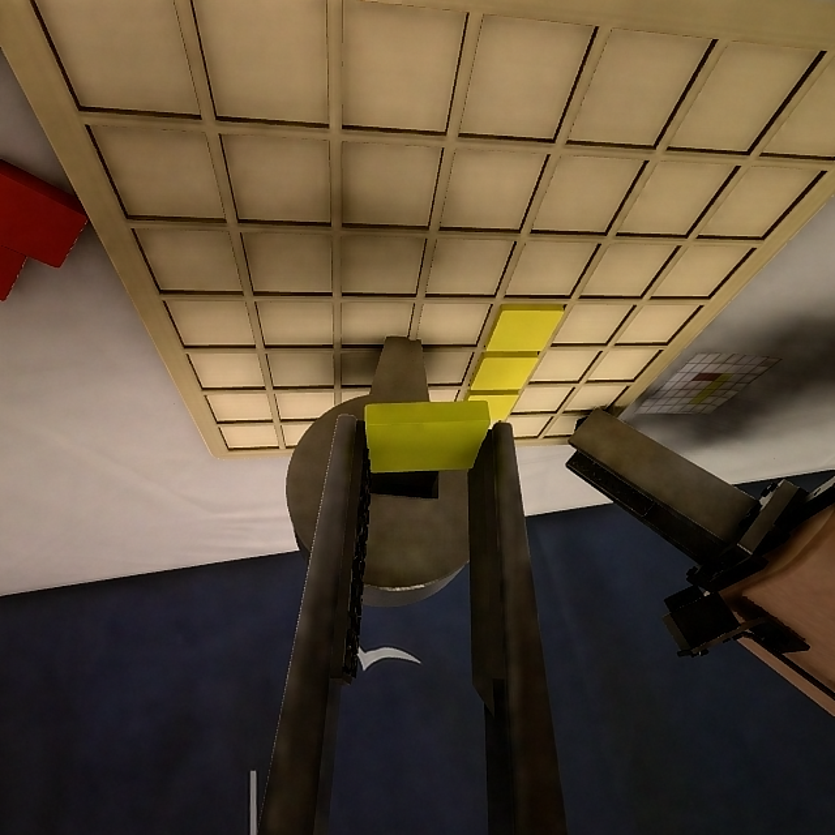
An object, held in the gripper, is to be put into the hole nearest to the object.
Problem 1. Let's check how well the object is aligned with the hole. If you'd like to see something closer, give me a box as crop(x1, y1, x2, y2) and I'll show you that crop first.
crop(290, 380, 540, 630)
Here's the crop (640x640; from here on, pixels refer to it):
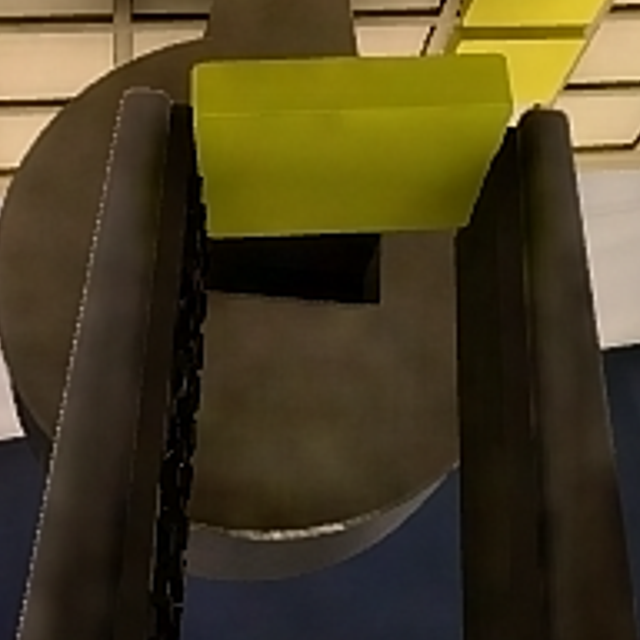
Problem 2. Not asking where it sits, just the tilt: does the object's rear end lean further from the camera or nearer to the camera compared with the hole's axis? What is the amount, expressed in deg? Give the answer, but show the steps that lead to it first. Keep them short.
If it were straight, the object would be seen about 26° from end-on
It's seen about 23° from end-on
Its rear end leans 26 - 23 = 3° nearer to the camera, so its leading end points further from the camera
Answer: Nearer, 3°
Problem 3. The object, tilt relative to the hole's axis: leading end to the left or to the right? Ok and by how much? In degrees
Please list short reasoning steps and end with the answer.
Leading end at [336, 209]
20 mm back along its center line: [349, 113]
If it were straight, that would be at [372, 106]
The difference has a component of 20.0 px to the left
At about 12.29 px/mm, that's 20.0 / 12.29 = 1.6 mm
Its rear end leans asin(1.6 / 20) = 5° that way, so its leading end points to the right
Answer: Right, 5°
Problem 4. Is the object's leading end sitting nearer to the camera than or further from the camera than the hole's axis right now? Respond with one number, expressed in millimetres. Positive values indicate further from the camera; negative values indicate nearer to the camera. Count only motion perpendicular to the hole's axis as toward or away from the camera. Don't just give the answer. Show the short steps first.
Leading end at [336, 209], hole at [267, 258]
Gap along the axis ≈ 46.6 mm
Pushed straight in, it lands at [283, 364]
Its miss has a component of 97.6 px nearer to the camera
Scale that way ≈ 7.33 px/mm
Offset = 97.6 / 7.33 = 13.3 mm
Answer: -13.3
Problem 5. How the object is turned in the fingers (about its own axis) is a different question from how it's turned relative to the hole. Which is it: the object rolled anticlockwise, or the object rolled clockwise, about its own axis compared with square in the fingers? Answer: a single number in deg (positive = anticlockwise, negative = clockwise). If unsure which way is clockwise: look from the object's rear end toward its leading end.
+6
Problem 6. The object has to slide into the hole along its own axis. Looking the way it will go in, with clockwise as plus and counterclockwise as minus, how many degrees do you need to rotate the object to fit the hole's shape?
+6°
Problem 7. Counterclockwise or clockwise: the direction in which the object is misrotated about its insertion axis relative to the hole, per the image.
counterclockwise
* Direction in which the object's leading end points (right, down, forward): [-0.05, 0.47, 0.88]
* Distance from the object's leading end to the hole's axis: 14.5 mm
